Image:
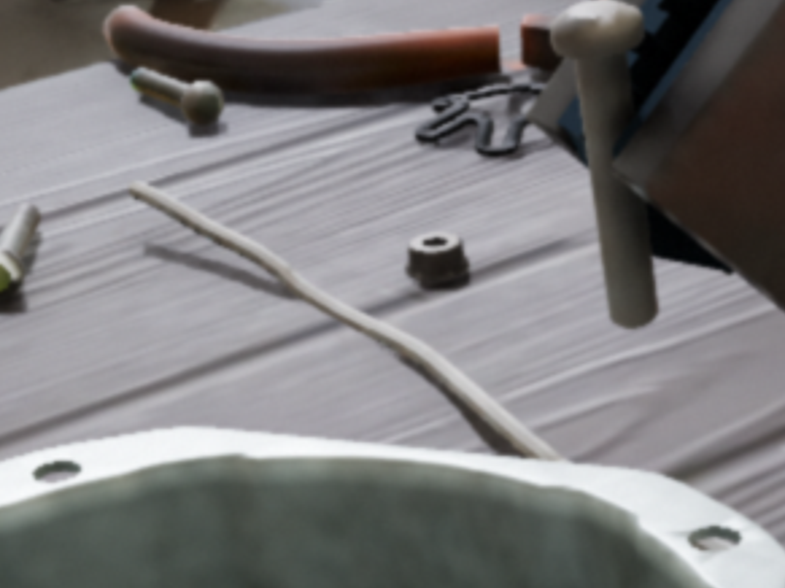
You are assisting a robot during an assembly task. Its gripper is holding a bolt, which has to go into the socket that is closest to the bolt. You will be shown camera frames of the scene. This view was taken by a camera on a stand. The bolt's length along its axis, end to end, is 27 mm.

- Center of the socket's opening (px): (714, 538)
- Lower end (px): (634, 320)
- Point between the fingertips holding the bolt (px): (679, 216)
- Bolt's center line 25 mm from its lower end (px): (598, 38)
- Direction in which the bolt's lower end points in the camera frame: [0.15, 0.84, 0.53]
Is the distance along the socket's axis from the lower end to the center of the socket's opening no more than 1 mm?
No
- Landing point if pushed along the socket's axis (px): (645, 538)
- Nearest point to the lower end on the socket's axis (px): (707, 319)
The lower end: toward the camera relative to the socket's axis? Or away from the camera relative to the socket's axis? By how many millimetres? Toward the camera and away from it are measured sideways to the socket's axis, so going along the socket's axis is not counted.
Away, 0.5 mm
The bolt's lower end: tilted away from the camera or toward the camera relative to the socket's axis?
Away
